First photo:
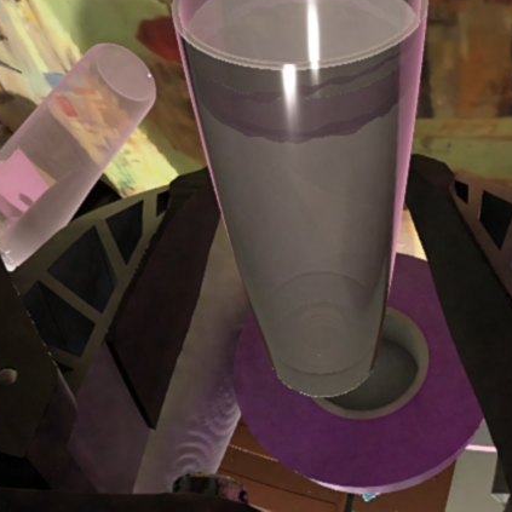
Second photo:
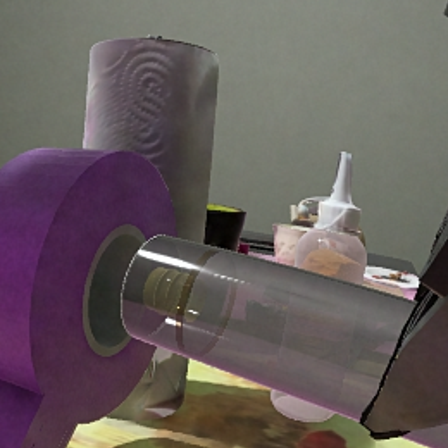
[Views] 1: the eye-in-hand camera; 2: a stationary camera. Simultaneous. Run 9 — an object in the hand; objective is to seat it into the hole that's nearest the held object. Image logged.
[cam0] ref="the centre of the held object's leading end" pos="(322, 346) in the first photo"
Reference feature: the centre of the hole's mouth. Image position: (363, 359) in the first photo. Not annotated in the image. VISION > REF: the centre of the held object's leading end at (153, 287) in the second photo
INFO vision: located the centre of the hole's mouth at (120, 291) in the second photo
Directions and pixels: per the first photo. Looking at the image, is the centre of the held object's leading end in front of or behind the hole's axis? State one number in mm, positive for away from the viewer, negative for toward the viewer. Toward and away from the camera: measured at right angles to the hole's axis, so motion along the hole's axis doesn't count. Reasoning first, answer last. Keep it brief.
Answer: The first photo: leading end at (322, 346), hole at (363, 359)
The second photo: leading end at (153, 287), hole at (120, 291)
Let g be the gap along the axis, d the offset away from the first photo's camera, and s the offset to the right in the first photo
s ≈ -12.4 mm
In the first photo it looks 9.2 mm out along the axis: 0.34 g + 0.94 d + 0.08 s = 9.2
In the second photo it looks 12.4 mm out along the axis: 0.88 g + 0.37 d - 0.3 s = 12.4
Solving: g = 6.3 mm, d = 8.6 mm
So: 8.6
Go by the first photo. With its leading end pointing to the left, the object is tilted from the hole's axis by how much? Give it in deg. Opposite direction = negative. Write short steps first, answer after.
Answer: Leading end at (322, 346)
50 mm back along its center line: (318, 288)
If it were straight, that would be at (295, 289)
The difference has a component of 21.6 px to the right
At about 3.31 px/mm, that's 21.6 / 3.31 = 6.5 mm
Its rear end leans asin(6.5 / 50) = 7° that way, so its leading end points to the left
So: 7
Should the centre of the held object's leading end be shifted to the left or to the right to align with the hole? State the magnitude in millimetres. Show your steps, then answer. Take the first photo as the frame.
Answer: Leading end at (322, 346), hole at (363, 359)
Gap along the axis ≈ 6.3 mm
Pushed straight in, it lands at (325, 351)
Its miss has a component of 32.0 px to the left
Scale that way ≈ 2.59 px/mm
Offset = 32.0 / 2.59 = 12.4 mm
So: right, 12.4 mm
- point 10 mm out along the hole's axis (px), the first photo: (360, 350)
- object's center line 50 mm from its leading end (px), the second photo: (271, 323)
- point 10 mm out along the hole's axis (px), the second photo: (144, 296)
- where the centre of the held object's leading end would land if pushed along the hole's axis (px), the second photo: (139, 284)
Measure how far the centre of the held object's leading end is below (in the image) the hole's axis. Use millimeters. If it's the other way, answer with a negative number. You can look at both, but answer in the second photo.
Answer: -4.0
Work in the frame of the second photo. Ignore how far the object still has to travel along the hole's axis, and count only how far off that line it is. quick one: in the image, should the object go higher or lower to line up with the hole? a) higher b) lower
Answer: b
